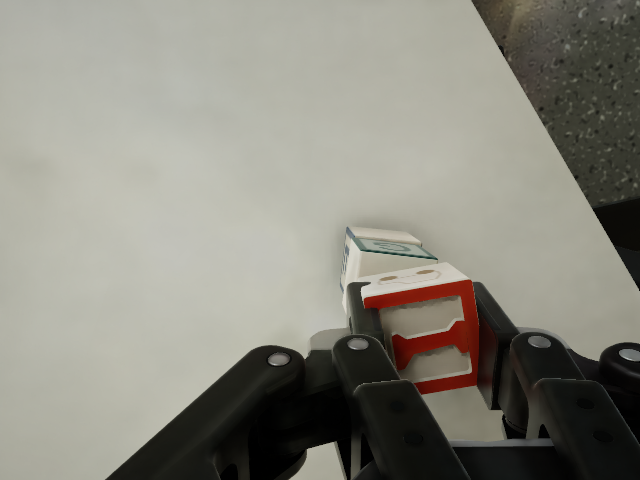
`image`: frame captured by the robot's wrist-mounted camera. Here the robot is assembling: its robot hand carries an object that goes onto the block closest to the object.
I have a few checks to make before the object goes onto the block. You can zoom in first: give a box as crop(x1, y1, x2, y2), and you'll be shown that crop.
crop(280, 200, 490, 410)
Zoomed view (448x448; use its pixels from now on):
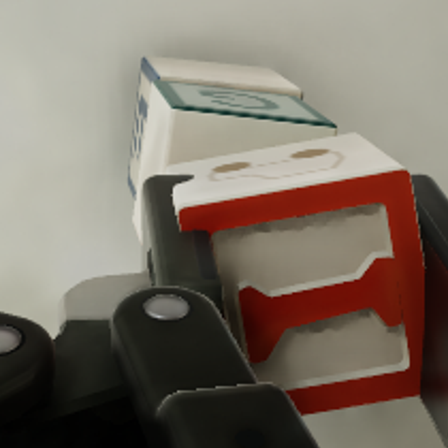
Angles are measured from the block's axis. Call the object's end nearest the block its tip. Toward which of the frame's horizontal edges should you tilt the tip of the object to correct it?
Toward the top edge
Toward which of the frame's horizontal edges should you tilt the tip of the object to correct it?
Toward the top edge
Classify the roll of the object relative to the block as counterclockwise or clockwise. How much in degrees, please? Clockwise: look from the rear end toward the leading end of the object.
Counterclockwise, 17.6°
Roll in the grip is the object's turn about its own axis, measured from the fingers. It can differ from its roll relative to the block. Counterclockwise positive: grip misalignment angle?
+10.3°
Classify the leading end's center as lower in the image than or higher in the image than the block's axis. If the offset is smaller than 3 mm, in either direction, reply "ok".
ok
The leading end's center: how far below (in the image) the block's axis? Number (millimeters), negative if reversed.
-0.3
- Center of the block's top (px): (243, 198)
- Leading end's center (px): (276, 242)
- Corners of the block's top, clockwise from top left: (171, 104), (341, 124), (313, 288), (147, 271)
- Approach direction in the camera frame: [-0.06, -0.17, 0.98]
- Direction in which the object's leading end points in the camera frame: [0.01, -0.12, 0.99]
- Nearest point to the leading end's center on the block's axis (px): (278, 244)
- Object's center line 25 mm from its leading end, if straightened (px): (318, 299)
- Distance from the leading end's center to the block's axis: 0.4 mm
